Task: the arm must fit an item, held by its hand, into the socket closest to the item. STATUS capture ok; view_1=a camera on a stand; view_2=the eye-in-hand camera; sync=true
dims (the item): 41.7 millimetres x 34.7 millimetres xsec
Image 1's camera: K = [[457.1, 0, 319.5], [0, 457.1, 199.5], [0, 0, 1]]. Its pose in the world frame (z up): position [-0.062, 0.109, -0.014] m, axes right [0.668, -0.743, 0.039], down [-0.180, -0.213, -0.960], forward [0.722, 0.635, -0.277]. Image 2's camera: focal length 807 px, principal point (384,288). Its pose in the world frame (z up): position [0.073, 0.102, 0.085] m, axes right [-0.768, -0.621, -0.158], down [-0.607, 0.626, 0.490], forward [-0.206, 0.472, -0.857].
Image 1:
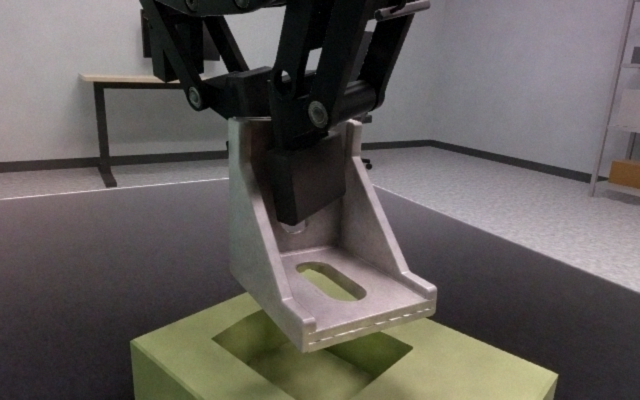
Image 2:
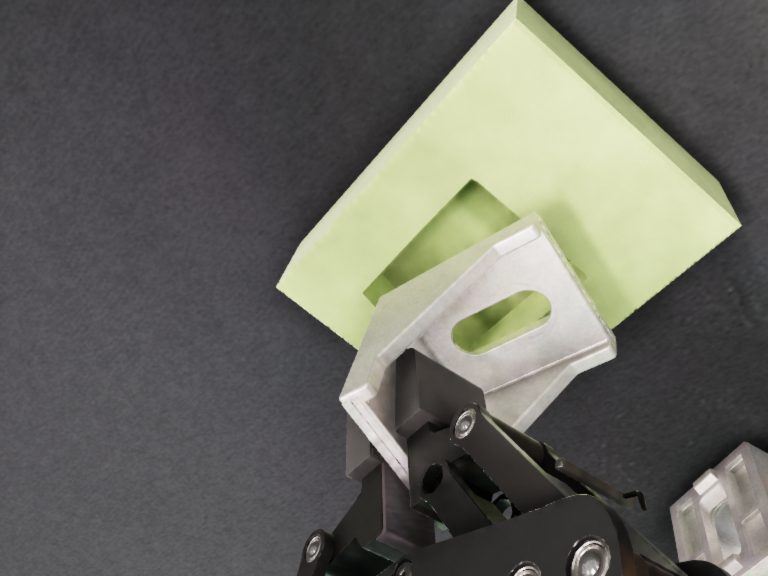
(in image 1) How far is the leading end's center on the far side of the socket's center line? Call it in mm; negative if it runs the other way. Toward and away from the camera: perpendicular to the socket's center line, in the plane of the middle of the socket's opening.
-6.7
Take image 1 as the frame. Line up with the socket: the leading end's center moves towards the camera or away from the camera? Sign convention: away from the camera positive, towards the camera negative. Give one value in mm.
6.7
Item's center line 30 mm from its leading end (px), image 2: (485,392)
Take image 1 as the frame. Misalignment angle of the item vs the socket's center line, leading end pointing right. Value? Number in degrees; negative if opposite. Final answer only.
-1
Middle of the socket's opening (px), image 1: (308,341)
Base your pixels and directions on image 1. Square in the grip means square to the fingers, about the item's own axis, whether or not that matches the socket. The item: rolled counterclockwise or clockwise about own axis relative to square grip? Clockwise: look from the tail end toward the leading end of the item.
Clockwise
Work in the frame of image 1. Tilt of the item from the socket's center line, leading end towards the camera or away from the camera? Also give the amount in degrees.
Towards, 1°
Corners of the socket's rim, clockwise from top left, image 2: (472,177), (589,276), (464,383), (354,297)
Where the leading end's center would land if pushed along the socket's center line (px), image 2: (496,277)
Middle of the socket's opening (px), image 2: (467,287)
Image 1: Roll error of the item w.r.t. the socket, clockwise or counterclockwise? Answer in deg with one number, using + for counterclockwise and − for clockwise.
-16
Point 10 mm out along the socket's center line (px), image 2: (464,308)
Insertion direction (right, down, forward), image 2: [0.16, -0.49, 0.86]
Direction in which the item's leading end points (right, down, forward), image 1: [-0.06, 0.96, 0.26]
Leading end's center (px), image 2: (493,313)
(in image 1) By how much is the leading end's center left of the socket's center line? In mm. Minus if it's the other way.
-3.1
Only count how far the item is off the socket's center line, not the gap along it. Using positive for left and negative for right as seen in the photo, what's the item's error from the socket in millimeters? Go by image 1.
-3.1 mm
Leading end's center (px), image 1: (322,299)
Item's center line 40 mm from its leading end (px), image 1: (334,134)
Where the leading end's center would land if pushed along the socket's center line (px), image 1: (320,357)
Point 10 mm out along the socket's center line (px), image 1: (310,308)
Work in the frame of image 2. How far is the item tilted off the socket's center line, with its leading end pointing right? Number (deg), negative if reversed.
1
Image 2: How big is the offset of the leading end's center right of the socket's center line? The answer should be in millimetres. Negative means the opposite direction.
6.4
